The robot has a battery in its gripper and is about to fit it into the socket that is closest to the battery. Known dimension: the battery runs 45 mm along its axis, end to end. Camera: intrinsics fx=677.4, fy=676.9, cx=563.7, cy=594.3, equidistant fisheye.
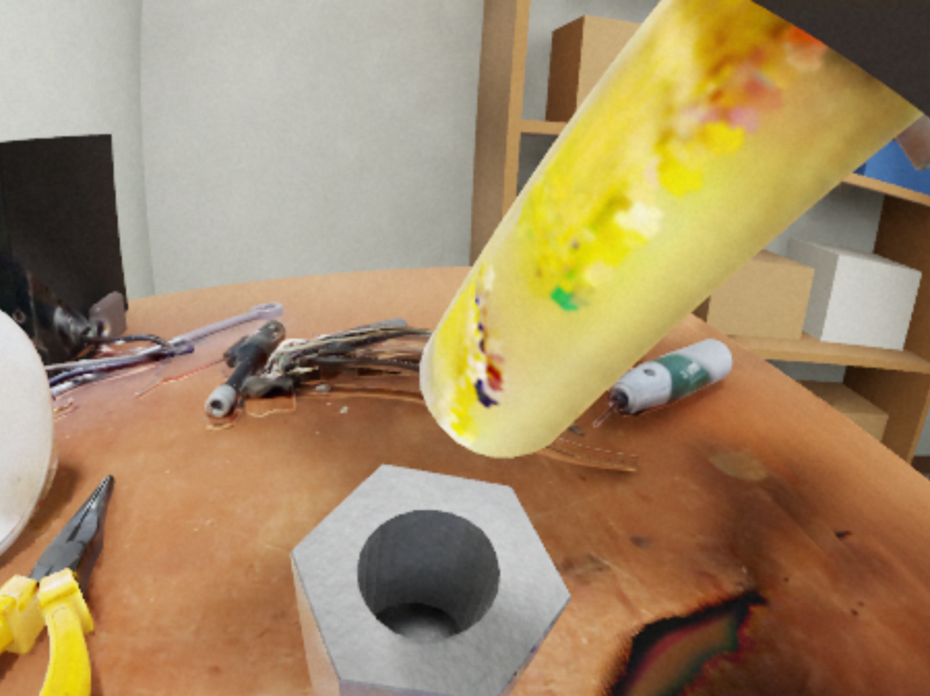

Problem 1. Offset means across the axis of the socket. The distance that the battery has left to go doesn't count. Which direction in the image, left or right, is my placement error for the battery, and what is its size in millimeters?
Right, 2 mm

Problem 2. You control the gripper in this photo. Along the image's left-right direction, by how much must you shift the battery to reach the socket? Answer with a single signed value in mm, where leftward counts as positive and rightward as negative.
+2 mm

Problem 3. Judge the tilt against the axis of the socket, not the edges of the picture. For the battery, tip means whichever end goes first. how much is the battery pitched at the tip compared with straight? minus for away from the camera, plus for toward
-7.4°

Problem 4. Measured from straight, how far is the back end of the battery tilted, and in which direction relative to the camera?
7.4°, toward the camera

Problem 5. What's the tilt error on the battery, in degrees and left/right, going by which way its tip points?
13.9° left

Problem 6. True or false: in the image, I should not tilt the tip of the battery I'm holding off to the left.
True

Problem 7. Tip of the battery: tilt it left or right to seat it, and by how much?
Right by 13.9°
